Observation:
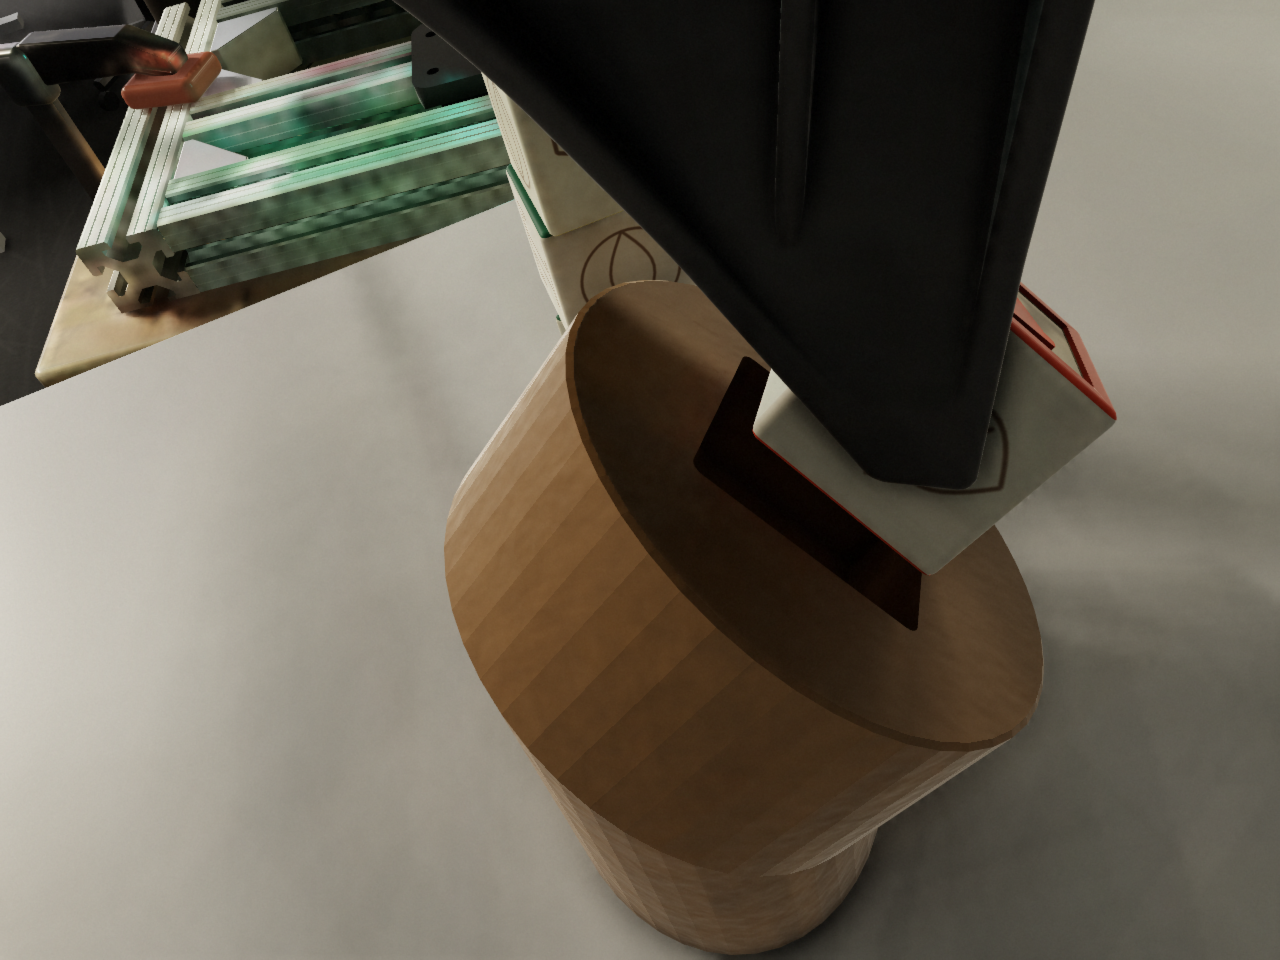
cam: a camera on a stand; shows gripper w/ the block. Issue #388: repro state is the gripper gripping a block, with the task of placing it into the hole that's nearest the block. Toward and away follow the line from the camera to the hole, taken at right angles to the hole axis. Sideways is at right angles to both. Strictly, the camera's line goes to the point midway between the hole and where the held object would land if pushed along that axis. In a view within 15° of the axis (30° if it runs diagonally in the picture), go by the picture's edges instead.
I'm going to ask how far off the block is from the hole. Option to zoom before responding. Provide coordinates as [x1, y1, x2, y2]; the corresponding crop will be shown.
[560, 250, 1070, 760]
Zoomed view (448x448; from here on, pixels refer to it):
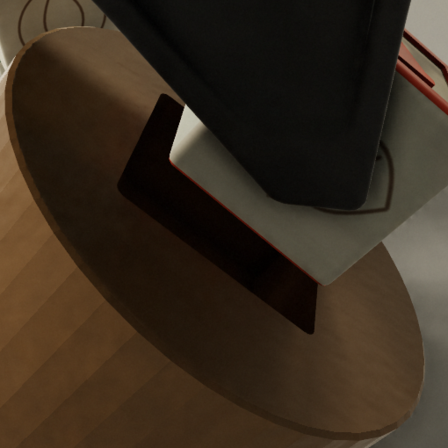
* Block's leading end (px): (250, 182)
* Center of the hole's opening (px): (231, 203)
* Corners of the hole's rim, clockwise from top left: (161, 89), (322, 213), (314, 339), (114, 189)
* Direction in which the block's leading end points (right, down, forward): [-0.59, 0.64, 0.49]
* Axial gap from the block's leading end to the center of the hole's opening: 5 mm
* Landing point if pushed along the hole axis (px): (230, 202)

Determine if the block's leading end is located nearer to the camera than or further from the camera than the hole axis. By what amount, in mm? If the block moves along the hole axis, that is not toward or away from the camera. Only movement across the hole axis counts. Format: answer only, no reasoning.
0 mm

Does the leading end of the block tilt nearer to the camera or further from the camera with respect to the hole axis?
Nearer

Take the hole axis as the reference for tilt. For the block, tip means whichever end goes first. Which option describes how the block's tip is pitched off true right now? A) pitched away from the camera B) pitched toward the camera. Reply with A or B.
B

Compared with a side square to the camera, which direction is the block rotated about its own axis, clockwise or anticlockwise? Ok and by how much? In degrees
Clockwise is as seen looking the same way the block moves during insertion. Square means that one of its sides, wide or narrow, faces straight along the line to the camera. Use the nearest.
Anticlockwise, 16°
